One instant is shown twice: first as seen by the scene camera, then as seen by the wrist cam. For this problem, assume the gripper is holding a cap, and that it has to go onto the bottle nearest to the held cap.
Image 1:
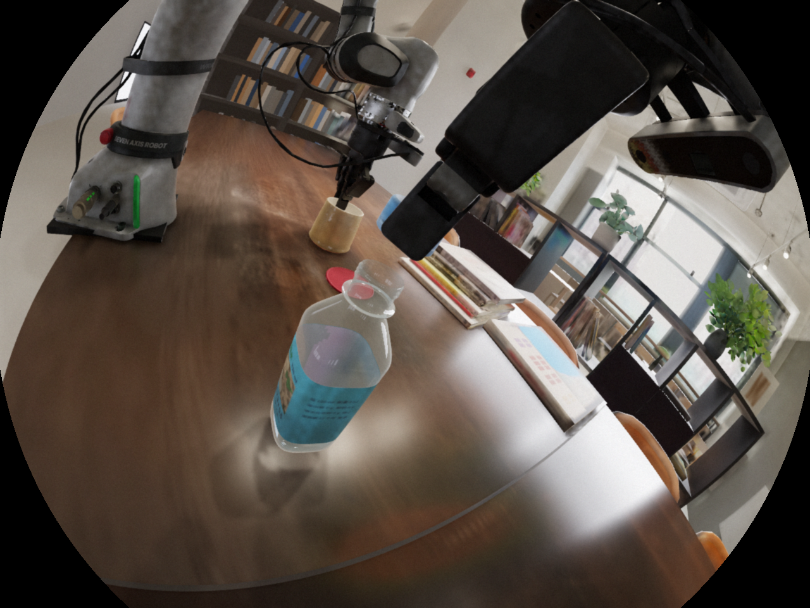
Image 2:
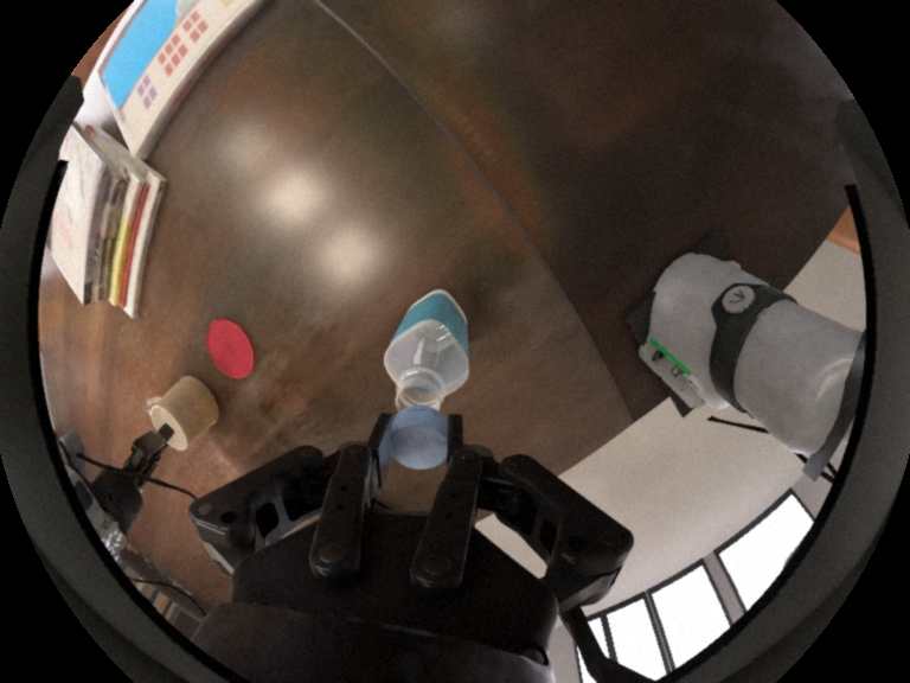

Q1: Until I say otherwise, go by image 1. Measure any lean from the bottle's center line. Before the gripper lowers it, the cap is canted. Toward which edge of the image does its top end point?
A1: Right

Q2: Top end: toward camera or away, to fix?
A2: away

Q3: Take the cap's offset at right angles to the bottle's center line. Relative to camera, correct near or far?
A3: Far

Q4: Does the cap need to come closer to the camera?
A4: No.

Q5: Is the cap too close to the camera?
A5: Yes.
